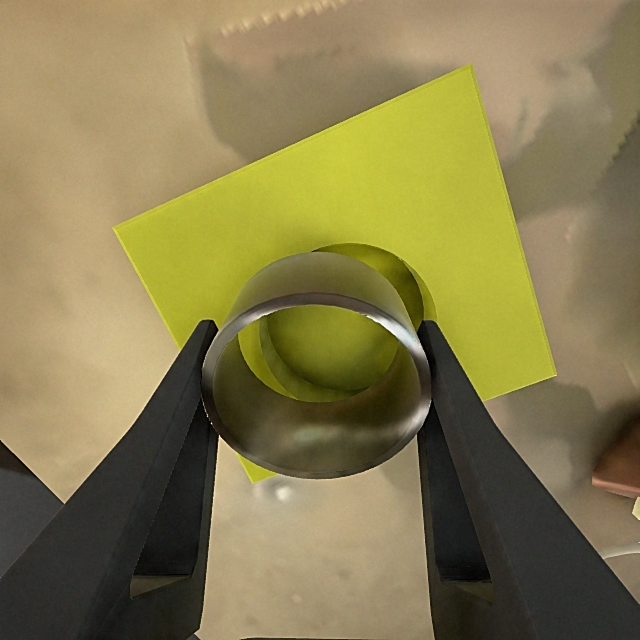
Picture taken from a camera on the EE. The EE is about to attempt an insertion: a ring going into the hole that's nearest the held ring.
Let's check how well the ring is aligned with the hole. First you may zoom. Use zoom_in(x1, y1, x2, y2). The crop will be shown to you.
zoom_in(90, 140, 480, 530)
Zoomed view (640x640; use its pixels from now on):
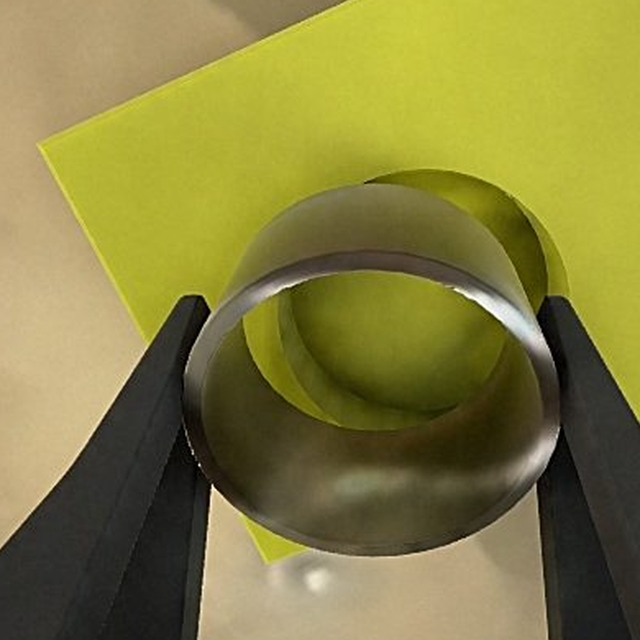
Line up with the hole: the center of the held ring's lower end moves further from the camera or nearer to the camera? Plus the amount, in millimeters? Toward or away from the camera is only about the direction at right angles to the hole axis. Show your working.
Leading end at (374, 326), hole at (423, 317)
Gap along the axis ≈ 7.4 mm
Pushed straight in, it lands at (375, 314)
Its miss has a component of 7.4 px nearer to the camera
Scale that way ≈ 4.79 px/mm
Offset = 7.4 / 4.79 = 1.5 mm
Answer: 1.5 mm further
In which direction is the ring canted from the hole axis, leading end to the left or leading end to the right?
right
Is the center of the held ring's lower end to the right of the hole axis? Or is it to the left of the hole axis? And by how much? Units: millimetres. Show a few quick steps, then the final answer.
Leading end at (374, 326), hole at (423, 317)
Gap along the axis ≈ 7.4 mm
Pushed straight in, it lands at (375, 314)
Its miss has a component of 48.0 px to the left
Scale that way ≈ 5.02 px/mm
Offset = 48.0 / 5.02 = 9.6 mm
Answer: 9.6 mm left
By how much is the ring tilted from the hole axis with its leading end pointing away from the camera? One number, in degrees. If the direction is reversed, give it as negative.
-11
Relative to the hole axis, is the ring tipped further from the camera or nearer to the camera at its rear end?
further
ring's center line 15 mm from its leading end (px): (372, 370)
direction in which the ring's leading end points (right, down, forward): [0.02, -0.45, 0.89]
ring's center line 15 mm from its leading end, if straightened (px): (373, 354)
